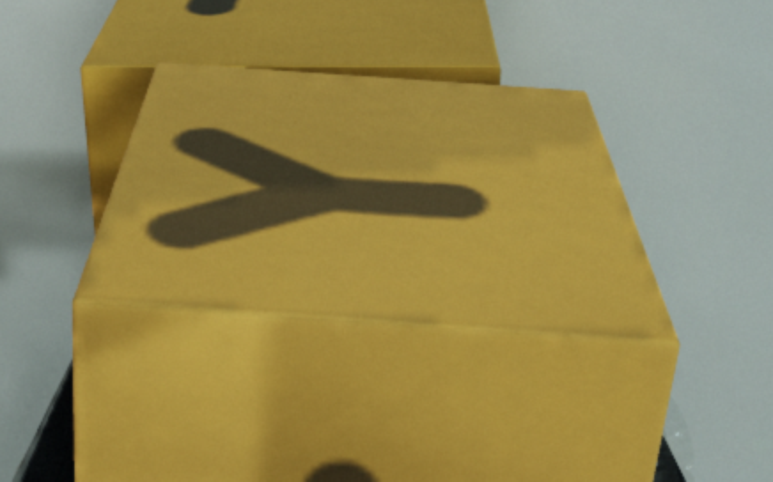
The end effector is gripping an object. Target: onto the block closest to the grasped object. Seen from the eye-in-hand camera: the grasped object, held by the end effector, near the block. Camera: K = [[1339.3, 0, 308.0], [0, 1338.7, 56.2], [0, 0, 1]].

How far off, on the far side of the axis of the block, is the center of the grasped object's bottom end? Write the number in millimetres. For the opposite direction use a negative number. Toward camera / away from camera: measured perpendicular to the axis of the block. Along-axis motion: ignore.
-0.7

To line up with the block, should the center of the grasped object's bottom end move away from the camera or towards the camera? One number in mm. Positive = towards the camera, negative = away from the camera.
-0.7

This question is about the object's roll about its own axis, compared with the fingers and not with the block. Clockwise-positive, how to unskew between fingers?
-5°

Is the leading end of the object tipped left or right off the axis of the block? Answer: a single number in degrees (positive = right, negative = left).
-1

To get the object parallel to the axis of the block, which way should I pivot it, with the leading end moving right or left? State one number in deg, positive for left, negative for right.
-1

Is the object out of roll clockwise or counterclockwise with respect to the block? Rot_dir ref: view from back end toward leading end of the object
clockwise

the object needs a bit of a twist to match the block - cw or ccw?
ccw

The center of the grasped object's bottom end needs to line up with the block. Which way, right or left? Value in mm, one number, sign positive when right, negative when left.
-7.7

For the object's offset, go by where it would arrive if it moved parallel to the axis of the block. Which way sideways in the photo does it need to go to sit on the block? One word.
left

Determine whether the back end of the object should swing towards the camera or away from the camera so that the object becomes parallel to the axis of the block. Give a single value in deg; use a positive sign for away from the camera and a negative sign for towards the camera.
-1

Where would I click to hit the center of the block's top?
[293, 251]

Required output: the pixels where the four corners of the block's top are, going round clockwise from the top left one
[77, 64], [503, 65], [489, 421], [108, 415]

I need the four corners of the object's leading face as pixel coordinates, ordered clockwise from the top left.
[156, 60], [587, 89], [533, 437], [151, 411]

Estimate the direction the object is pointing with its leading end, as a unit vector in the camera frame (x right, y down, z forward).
[0.04, -0.39, 0.92]

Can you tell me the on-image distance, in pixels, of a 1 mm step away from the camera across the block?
7.1

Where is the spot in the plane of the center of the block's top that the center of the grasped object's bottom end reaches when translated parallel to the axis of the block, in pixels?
[356, 251]

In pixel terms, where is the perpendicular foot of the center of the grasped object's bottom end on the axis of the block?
[292, 260]

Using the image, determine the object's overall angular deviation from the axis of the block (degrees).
2
